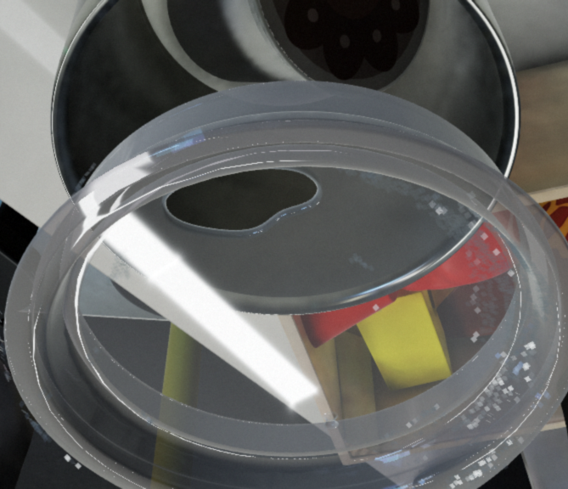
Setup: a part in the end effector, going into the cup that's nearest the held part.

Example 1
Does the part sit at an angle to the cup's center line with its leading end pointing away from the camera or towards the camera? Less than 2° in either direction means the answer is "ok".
Away
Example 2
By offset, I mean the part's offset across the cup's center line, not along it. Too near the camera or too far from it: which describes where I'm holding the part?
Too far from it.
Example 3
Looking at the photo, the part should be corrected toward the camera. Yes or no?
Yes
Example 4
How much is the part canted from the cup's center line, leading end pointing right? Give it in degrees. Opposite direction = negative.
1
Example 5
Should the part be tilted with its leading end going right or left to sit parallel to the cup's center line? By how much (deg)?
Left, 1°
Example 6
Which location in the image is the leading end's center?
(296, 287)
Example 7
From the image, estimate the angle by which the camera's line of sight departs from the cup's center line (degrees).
36°
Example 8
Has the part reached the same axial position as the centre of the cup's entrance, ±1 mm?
No
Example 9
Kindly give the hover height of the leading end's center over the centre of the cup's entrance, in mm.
21 mm
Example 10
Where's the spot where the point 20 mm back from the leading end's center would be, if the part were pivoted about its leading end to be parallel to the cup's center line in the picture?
(302, 394)
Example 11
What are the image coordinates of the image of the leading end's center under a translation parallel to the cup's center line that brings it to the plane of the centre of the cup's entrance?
(292, 204)
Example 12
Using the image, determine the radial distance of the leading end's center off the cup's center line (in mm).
9 mm
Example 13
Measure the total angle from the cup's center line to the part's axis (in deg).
4°
